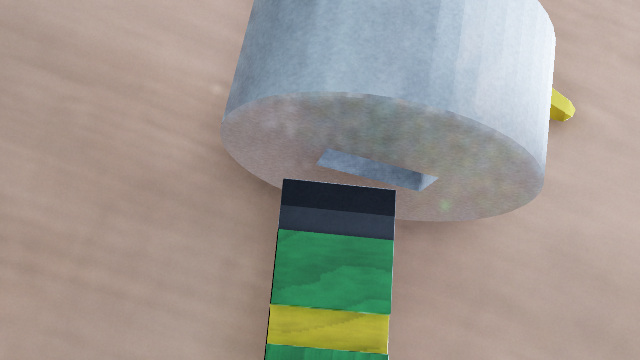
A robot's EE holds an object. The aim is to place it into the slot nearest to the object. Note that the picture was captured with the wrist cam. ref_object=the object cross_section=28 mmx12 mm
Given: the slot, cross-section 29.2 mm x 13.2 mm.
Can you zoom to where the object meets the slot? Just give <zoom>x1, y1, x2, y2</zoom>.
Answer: <zoom>180, 30, 510, 360</zoom>
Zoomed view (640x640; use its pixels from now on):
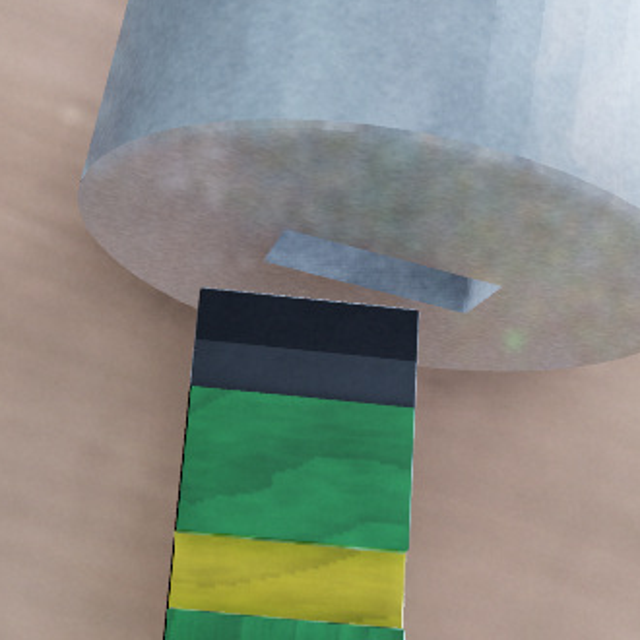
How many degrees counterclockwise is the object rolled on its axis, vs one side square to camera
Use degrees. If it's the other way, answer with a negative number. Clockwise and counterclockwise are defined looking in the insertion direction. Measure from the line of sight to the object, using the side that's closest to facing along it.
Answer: -4.9
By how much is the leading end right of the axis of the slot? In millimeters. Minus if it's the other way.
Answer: -9
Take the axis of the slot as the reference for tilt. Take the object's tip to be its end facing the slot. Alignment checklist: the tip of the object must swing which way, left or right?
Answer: right
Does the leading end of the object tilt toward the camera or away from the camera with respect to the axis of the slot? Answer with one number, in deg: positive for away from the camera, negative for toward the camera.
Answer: 0.4
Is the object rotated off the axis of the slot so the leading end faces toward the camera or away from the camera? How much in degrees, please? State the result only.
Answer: away, 0.4°
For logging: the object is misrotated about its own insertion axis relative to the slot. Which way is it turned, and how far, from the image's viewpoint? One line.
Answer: counterclockwise 7.9 degrees
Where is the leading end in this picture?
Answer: (305, 312)
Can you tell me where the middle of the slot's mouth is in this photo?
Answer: (379, 273)
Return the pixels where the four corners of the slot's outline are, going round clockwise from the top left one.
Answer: (285, 229), (502, 286), (465, 313), (263, 261)
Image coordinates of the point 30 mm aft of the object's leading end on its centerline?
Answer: (288, 543)
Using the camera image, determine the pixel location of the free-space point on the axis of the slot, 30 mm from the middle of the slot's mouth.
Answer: (341, 496)
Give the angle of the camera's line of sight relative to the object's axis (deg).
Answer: 71.4°
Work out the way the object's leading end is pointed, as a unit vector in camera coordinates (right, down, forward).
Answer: [0.08, -0.94, 0.33]
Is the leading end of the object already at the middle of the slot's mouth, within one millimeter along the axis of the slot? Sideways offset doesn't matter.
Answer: no
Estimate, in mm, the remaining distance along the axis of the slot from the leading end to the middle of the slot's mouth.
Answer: 7 mm
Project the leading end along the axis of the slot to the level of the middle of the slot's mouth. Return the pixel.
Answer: (315, 262)
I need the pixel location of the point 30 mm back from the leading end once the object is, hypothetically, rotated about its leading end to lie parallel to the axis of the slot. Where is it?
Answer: (261, 539)
